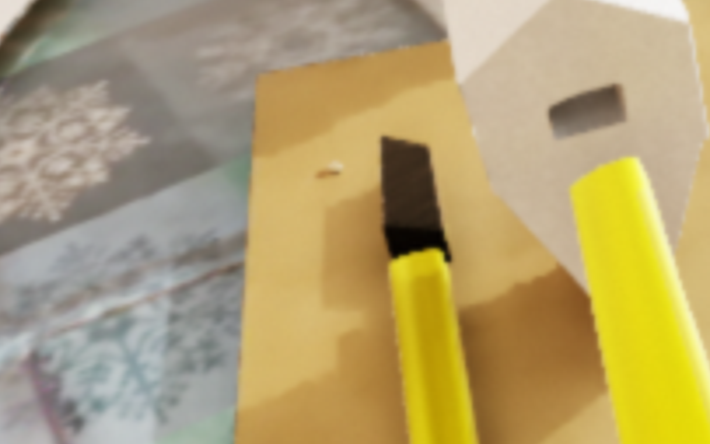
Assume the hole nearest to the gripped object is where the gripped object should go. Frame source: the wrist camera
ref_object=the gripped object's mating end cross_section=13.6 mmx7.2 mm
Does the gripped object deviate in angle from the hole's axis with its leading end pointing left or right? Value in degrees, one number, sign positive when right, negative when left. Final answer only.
1

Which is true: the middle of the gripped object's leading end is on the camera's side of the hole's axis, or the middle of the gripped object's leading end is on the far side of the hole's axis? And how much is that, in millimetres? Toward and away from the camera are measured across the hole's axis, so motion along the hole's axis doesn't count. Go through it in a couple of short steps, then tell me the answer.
Leading end at (607, 184), hole at (588, 111)
Gap along the axis ≈ 22.3 mm
Pushed straight in, it lands at (588, 116)
Its miss has a component of 4.2 px away from the camera
Scale that way ≈ 4.85 px/mm
Offset = 4.2 / 4.85 = 0.9 mm
Answer: far side, 0.9 mm

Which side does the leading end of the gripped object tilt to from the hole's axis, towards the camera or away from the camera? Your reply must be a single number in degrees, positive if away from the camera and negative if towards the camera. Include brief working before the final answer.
If it were straight, the gripped object would be seen about 34° from end-on
It's seen about 26° from end-on
Its back end leans 34 - 26 = 8° towards the camera, so its leading end points away from the camera
Answer: 8

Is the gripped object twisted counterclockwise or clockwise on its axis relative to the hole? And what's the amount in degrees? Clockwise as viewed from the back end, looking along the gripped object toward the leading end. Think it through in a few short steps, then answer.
Across its leading end, its midline runs from (573, 200) to (642, 167)
Matched to the hole, that would run from (571, 193) to (644, 174)
So it's rolled about 13° counterclockwise
Answer: counterclockwise, 13°

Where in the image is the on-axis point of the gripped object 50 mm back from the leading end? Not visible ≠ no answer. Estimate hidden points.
(646, 335)

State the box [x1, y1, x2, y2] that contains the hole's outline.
[547, 84, 627, 139]

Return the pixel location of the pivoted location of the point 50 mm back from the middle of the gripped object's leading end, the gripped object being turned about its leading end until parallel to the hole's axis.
(662, 373)
